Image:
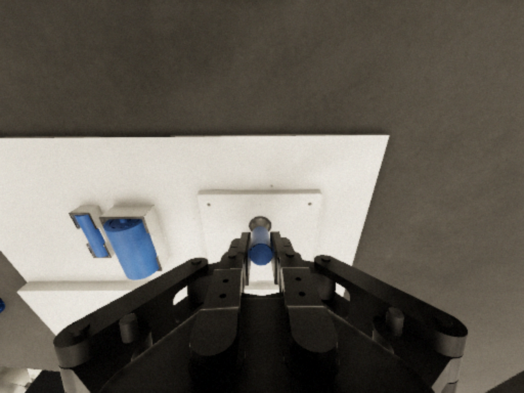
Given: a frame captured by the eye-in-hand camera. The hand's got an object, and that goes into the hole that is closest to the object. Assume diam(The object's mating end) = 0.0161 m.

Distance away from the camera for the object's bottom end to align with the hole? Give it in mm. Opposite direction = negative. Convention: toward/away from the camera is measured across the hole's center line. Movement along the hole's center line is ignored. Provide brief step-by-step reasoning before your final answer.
Leading end at [260, 234], hole at [260, 225]
Gap along the axis ≈ 5.5 mm
Pushed straight in, it lands at [260, 230]
Its miss has a component of 4.8 px further from the camera
Scale that way ≈ 0.84 px/mm
Offset = 4.8 / 0.84 = 5.7 mm
=> -5.7

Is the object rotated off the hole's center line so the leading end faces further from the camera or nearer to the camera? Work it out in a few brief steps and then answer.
If it were straight, the object would be seen about 39° from end-on
It's seen about 16° from end-on
Its back end leans 39 - 16 = 23° nearer to the camera, so its leading end points further from the camera
=> further

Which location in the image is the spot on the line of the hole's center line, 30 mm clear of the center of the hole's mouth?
[259, 248]

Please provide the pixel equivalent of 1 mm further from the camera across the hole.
0.9

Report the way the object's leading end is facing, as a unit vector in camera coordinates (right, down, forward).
[-0.01, -0.09, 1.00]

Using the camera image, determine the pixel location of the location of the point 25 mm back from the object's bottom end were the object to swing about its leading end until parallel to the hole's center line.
[260, 253]
